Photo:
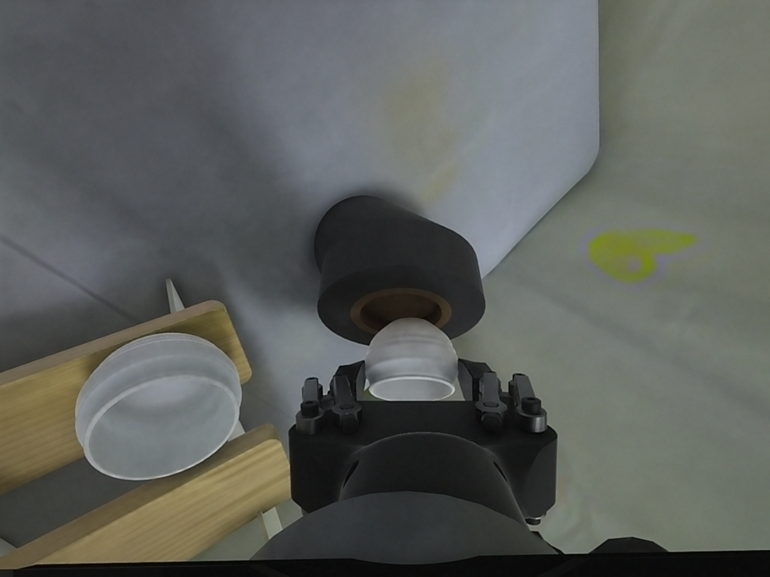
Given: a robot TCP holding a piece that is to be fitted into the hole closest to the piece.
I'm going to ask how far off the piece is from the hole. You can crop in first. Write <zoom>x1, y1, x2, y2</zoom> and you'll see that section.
<zoom>340, 250, 540, 450</zoom>
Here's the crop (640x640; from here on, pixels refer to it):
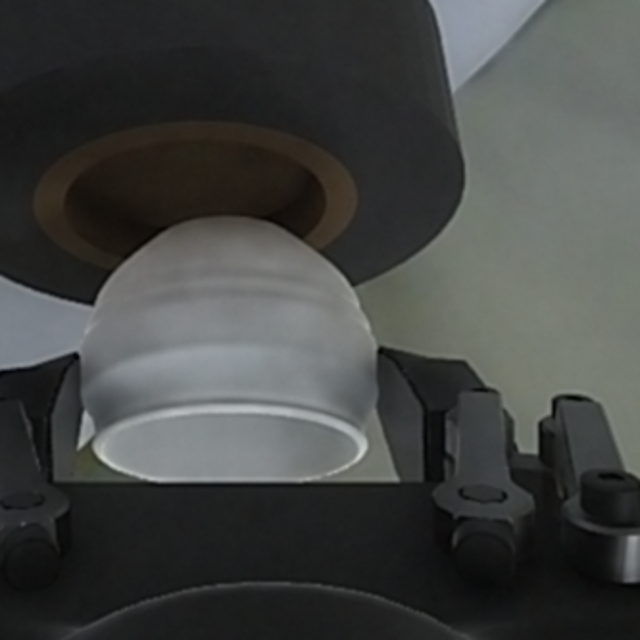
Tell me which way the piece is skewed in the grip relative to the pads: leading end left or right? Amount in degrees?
right, 1°
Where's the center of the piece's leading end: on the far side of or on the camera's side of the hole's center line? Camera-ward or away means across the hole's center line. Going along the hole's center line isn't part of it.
far side
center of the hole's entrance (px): (194, 210)
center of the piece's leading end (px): (224, 247)
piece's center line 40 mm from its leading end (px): (228, 428)
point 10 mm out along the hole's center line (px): (195, 252)
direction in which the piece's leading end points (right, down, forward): [0.02, -0.84, 0.54]
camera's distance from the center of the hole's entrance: 23.7 cm
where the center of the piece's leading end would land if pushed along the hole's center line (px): (223, 231)
